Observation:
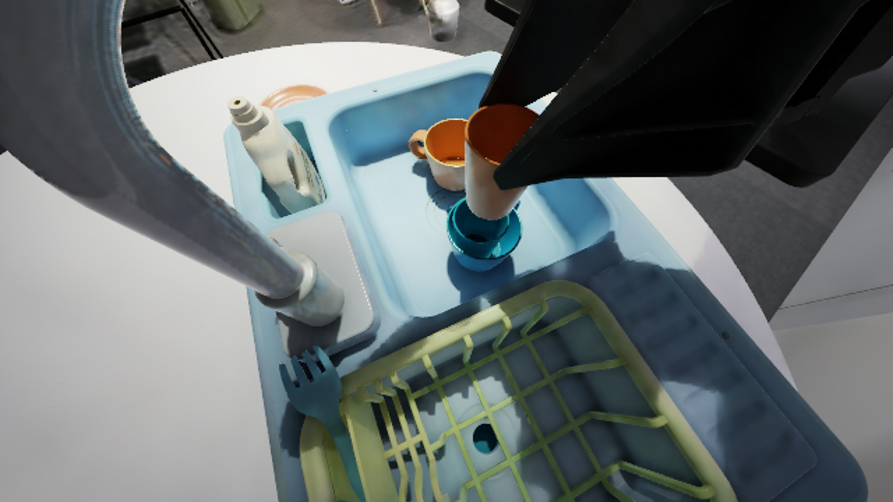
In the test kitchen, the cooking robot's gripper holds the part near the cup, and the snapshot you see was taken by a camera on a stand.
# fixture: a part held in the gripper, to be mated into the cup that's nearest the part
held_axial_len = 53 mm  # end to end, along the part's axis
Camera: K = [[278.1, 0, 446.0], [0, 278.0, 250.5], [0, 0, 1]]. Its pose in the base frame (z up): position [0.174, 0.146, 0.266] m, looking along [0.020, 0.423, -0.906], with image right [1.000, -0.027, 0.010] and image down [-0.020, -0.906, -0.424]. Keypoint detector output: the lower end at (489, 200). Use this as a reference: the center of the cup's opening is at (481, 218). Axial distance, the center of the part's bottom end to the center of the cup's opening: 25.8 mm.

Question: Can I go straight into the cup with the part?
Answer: No. Move the part 2.8 mm left and 2.2 mm away from the camera. Then guide it straight in.

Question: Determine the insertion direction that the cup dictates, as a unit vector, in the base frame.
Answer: [0.00, 0.00, -1.00]

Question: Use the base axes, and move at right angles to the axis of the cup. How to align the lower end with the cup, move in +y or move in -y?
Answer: +y

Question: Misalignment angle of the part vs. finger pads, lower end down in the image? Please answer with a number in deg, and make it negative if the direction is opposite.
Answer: 2

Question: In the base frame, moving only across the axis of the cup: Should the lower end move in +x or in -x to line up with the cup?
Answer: -x

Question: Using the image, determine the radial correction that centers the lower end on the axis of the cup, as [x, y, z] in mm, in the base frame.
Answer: [-2.1, 2.9, 0.0]
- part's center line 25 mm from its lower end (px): (497, 173)
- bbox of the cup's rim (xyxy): [454, 196, 507, 241]
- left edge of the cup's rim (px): (455, 212)
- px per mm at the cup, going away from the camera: 1.2
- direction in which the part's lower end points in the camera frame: [-0.03, 0.42, 0.91]
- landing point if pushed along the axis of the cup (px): (484, 221)
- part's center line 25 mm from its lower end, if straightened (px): (496, 173)
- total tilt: 1°
